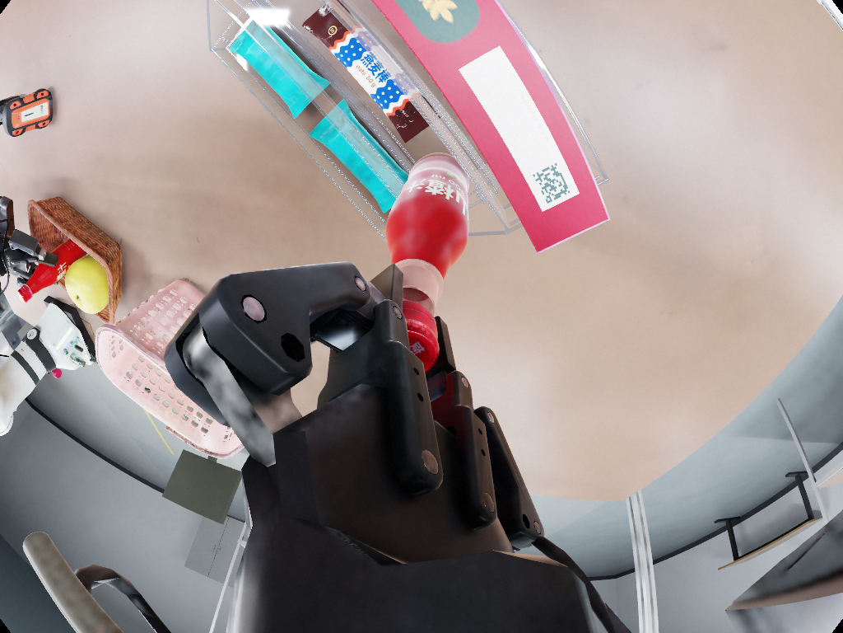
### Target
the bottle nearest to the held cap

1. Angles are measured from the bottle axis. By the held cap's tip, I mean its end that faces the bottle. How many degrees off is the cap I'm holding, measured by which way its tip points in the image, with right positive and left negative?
-7.3°

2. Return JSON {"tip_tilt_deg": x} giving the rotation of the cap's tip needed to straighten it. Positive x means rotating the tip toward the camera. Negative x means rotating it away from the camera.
{"tip_tilt_deg": 8.5}

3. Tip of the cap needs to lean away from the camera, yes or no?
No

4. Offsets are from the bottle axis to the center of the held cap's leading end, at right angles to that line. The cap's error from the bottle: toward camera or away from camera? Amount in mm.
Away from camera, 2.6 mm.

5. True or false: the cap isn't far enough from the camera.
False

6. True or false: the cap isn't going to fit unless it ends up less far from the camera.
True
